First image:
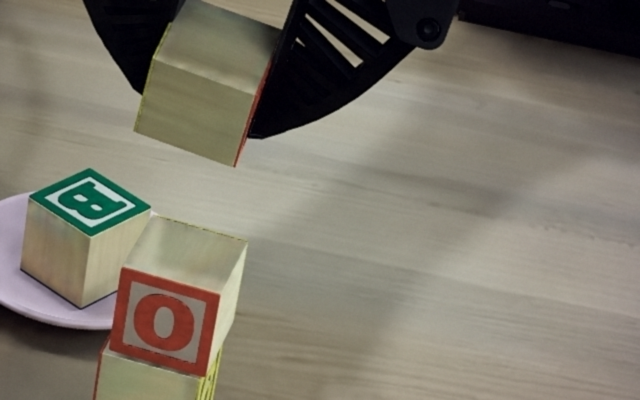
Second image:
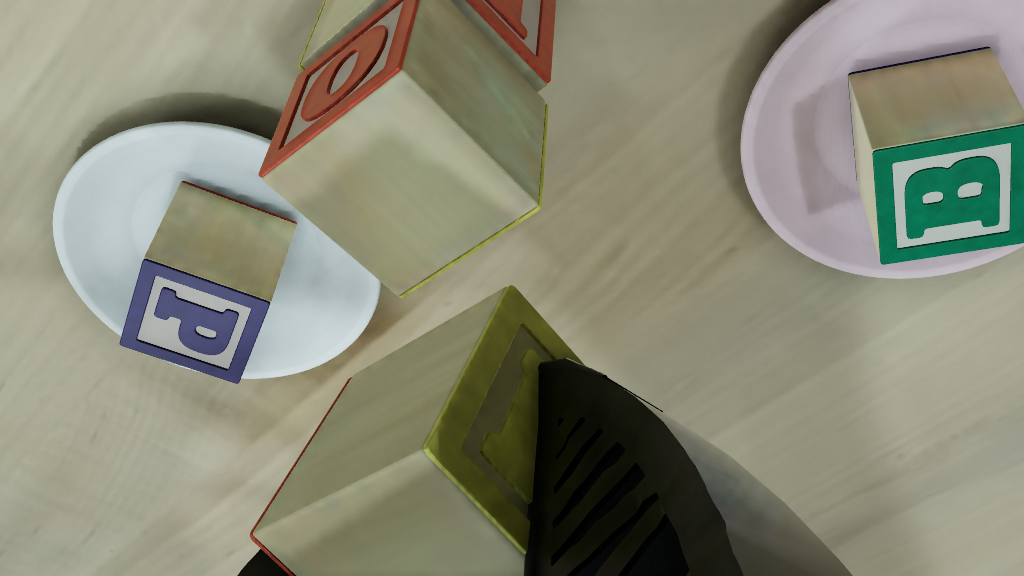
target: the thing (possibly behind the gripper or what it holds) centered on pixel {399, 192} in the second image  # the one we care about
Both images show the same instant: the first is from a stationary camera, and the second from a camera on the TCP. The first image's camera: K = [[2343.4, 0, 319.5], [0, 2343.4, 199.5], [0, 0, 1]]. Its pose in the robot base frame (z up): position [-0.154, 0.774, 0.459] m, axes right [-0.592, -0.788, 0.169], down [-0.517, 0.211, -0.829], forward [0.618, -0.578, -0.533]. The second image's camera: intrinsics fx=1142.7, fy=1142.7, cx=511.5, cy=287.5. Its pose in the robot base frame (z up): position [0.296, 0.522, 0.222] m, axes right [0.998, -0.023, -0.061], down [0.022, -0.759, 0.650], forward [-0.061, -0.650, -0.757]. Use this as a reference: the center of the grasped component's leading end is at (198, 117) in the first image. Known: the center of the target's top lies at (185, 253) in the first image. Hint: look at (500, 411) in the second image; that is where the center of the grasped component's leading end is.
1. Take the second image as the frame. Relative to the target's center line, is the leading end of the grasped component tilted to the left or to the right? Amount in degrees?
right, 14°
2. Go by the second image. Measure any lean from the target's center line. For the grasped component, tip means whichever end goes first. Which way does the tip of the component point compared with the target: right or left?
Right
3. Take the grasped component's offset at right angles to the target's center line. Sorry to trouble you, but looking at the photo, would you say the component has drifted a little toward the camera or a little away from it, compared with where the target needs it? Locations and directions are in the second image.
away
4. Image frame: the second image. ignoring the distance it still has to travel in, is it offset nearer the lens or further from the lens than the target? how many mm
further from the lens, 6.9 mm
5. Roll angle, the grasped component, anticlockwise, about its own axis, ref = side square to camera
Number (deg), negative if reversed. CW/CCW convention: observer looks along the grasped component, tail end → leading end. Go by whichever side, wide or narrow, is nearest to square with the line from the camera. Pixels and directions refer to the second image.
-30
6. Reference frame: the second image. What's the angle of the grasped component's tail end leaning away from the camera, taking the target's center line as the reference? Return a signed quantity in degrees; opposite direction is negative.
-2
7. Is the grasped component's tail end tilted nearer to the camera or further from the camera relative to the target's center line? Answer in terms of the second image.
nearer
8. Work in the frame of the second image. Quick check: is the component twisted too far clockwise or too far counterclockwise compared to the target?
counterclockwise
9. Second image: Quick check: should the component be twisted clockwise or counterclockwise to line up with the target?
clockwise
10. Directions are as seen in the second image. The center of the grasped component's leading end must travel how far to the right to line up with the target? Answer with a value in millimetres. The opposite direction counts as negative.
-18.2
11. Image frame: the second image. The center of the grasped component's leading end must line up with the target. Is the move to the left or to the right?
left
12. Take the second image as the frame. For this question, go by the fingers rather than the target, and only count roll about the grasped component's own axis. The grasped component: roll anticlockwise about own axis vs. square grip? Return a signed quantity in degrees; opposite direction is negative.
2
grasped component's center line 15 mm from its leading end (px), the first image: (209, 79)
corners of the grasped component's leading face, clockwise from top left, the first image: (163, 67), (262, 103), (234, 169), (132, 132)
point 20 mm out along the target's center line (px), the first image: (195, 194)
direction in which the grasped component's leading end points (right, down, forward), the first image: [-0.24, 0.67, 0.70]
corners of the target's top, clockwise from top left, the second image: (255, 176), (398, 65), (543, 209), (400, 301)
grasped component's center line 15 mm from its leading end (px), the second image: (462, 493)
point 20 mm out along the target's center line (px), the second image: (379, 281)
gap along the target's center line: 33.3 mm
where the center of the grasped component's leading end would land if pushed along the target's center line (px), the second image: (515, 249)
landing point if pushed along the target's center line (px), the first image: (182, 215)
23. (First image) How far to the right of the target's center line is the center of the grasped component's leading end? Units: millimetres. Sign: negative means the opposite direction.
-2.8
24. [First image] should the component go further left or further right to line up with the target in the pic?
further right
